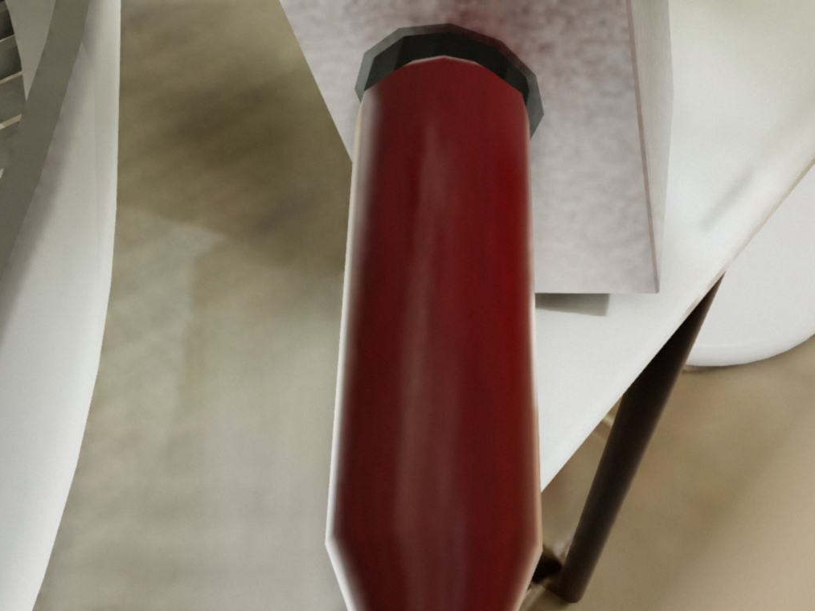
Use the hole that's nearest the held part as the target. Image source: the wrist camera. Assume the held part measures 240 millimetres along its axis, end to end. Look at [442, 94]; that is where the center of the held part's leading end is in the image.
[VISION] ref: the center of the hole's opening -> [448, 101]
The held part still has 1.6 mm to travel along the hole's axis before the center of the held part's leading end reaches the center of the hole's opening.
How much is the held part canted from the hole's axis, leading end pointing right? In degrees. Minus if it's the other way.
-11
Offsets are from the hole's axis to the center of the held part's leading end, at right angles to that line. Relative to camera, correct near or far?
Far
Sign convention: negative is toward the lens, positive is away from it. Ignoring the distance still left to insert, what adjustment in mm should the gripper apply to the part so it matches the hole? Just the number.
2.5
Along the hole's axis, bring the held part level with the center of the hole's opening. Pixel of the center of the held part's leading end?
[445, 85]
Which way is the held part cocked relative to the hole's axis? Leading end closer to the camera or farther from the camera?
closer
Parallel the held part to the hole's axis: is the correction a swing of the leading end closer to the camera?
no
